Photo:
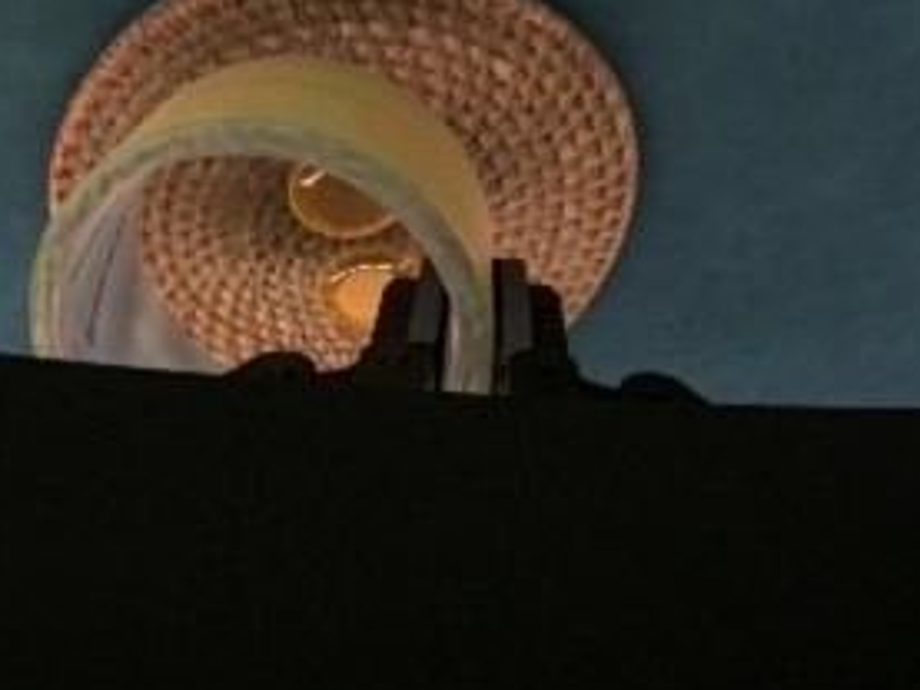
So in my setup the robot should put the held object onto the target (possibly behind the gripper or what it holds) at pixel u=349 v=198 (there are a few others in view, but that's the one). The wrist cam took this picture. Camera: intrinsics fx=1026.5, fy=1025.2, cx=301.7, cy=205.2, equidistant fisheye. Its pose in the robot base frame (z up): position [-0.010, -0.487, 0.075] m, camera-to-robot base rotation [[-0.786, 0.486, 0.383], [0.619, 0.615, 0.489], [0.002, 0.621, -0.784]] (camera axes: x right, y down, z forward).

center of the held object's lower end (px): (298, 244)
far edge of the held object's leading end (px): (296, 407)
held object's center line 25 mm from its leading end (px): (278, 289)
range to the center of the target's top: 25.6 cm
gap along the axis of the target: 20.9 mm
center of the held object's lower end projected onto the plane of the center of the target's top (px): (298, 189)
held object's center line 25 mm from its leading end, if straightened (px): (298, 320)

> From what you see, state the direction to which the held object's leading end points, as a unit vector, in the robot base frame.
[0.06, 0.34, -0.94]

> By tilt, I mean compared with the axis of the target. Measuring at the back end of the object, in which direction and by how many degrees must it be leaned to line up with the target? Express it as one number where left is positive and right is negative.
-8.8°

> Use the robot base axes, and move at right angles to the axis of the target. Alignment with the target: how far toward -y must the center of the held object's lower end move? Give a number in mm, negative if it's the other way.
-10.3

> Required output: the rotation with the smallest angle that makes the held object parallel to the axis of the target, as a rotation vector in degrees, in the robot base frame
[-20, 3, 0]

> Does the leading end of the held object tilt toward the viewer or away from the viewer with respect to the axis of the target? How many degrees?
away, 18.1°

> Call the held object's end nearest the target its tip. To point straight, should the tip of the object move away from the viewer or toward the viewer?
toward

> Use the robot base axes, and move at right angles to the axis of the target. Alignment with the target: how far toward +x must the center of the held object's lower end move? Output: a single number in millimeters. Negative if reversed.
-8.1

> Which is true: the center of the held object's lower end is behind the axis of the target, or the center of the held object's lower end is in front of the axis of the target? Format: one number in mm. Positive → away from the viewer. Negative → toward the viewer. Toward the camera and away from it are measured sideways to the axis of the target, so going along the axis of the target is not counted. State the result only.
-3.6

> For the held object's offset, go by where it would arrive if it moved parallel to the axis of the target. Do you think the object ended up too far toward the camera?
Yes
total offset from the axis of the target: 13.1 mm
